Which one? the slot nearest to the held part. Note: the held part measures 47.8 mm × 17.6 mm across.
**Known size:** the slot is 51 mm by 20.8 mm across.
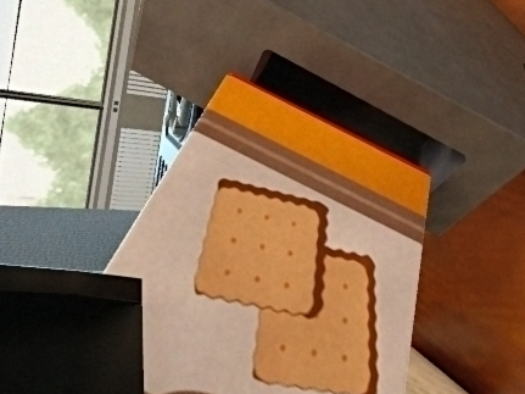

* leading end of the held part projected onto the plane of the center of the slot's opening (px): [322, 123]
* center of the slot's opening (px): [344, 132]
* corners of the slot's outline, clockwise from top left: [265, 47], [469, 157], [414, 207], [236, 110]
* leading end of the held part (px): [316, 140]
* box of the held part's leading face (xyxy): [213, 67, 433, 202]
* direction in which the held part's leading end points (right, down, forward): [0.34, -0.69, 0.64]
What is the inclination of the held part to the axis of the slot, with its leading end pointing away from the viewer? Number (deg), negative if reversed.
-11
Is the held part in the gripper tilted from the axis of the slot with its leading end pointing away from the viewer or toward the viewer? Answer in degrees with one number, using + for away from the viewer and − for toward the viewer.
-11
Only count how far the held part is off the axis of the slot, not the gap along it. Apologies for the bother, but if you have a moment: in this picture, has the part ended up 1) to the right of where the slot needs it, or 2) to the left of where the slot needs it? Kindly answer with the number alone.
2
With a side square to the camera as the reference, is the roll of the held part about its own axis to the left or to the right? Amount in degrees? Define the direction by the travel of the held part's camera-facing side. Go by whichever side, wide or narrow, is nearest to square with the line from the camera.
right, 11°
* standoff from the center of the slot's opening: 6 mm
